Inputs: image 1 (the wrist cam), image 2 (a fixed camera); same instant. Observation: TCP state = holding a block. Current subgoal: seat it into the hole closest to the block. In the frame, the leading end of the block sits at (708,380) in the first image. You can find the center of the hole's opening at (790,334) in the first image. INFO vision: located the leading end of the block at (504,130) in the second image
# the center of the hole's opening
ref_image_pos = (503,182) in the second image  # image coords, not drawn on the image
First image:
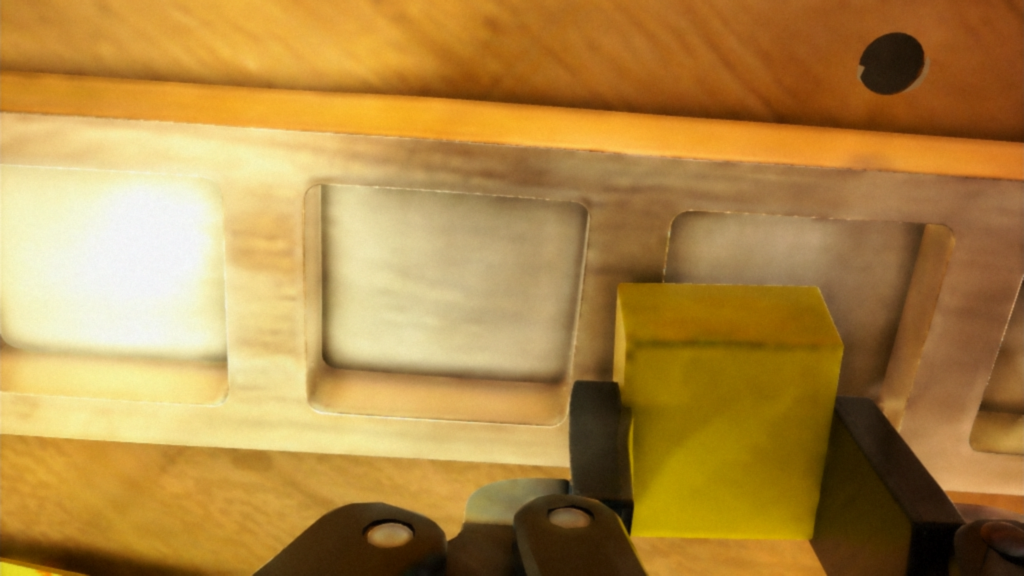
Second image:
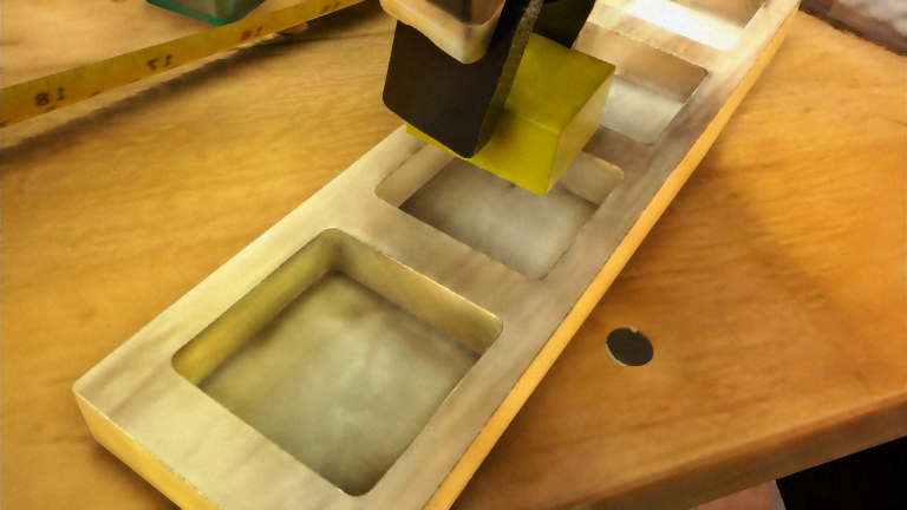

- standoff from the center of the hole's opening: 2.8 mm
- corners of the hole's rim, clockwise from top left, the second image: (367,192), (475,101), (629,172), (539,284)
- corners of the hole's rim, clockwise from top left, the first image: (673,206), (957,224), (894,448), (639,433)

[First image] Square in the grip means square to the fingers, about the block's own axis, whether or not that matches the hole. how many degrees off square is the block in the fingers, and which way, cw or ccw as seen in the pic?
3° ccw

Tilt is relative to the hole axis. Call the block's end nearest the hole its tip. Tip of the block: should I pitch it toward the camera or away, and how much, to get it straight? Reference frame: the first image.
Toward, 2°

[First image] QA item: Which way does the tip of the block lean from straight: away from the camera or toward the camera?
The tip leans 2° away from the camera.
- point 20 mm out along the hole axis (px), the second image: (519,99)
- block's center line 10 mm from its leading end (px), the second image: (512,91)
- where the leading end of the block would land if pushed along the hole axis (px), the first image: (705,369)

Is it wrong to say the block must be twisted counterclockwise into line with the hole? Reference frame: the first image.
Yes

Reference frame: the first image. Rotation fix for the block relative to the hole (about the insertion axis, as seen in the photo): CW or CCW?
CW
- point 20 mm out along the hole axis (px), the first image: (820,414)
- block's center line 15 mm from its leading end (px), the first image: (723,440)
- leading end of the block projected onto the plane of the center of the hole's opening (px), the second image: (502,141)

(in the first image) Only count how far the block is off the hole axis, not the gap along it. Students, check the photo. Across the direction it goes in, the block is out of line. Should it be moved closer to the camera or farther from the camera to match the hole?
Closer

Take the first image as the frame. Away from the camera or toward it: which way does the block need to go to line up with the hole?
toward
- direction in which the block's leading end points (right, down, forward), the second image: [-0.12, 0.67, 0.73]
